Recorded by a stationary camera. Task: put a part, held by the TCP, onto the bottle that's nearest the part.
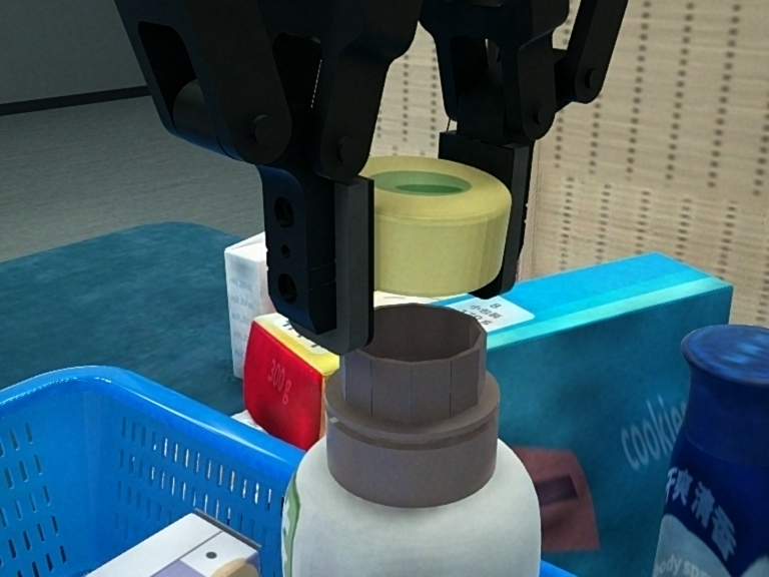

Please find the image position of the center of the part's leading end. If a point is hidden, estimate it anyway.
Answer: [411, 258]
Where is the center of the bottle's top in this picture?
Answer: [412, 331]
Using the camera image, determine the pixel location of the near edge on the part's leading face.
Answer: [410, 299]
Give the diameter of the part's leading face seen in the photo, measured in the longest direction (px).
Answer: 178
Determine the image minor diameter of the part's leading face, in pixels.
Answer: 75
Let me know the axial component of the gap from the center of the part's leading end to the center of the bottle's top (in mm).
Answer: 18
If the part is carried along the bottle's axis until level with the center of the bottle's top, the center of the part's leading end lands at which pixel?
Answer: [410, 330]
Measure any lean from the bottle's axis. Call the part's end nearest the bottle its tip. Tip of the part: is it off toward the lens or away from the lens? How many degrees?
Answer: Away from the lens, 5°
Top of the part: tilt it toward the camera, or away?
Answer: Away
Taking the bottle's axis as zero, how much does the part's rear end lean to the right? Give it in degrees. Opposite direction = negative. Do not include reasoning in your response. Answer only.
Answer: 5
